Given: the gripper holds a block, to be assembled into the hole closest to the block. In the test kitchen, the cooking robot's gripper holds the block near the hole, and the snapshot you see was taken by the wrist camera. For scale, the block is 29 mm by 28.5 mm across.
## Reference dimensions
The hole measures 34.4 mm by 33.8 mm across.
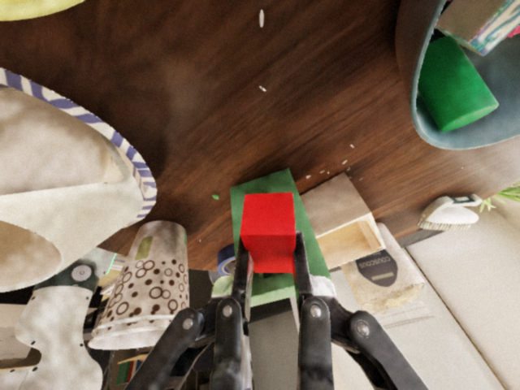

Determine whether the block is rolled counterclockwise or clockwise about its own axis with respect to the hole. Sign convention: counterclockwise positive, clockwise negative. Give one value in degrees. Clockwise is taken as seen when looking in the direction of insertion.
-12
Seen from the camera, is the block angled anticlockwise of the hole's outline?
No
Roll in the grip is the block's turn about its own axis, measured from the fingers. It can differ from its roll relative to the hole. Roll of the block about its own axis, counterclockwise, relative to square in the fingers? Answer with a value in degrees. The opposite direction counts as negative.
-1
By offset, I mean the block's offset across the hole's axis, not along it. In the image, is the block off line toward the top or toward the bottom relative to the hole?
Toward the bottom
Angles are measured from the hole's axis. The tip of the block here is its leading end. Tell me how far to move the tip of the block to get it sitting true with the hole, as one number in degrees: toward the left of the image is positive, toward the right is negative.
-11°
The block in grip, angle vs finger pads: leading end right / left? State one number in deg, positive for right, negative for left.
0
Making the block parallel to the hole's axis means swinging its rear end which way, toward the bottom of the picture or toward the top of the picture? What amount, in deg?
1° down
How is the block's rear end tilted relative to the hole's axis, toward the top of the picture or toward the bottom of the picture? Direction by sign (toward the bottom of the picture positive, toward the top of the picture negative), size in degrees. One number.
-1
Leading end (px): [274, 254]
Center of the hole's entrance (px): [275, 253]
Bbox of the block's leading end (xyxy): [254, 238, 293, 273]
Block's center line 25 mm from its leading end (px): [272, 240]
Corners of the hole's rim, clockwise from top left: [253, 241], [290, 230], [301, 268], [259, 279]
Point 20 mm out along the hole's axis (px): [269, 244]
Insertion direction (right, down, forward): [0.30, 0.59, 0.75]
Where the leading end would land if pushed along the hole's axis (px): [276, 258]
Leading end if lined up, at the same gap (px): [273, 249]
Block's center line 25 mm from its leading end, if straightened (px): [265, 241]
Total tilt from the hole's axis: 11°
